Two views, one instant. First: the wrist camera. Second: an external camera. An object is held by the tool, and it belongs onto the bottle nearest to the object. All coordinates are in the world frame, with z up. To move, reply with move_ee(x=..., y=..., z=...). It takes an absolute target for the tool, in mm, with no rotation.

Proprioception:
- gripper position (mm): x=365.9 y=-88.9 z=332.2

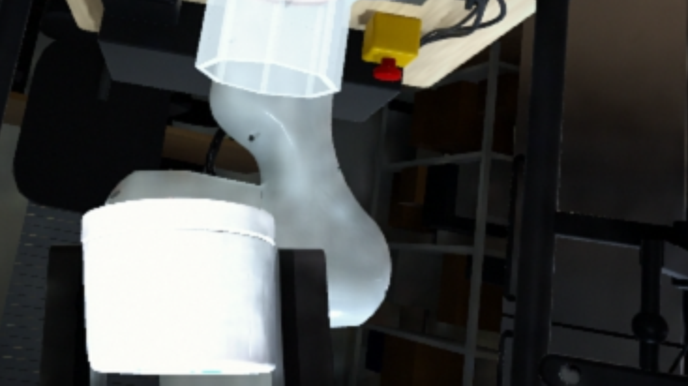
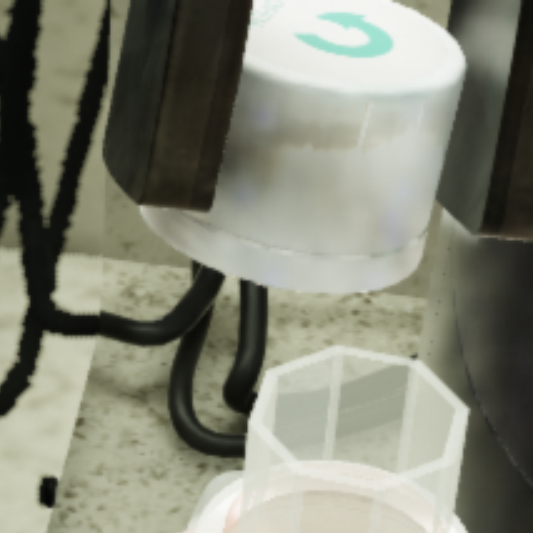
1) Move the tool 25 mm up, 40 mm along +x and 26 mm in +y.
move_ee(x=405.9, y=-62.9, z=357.2)
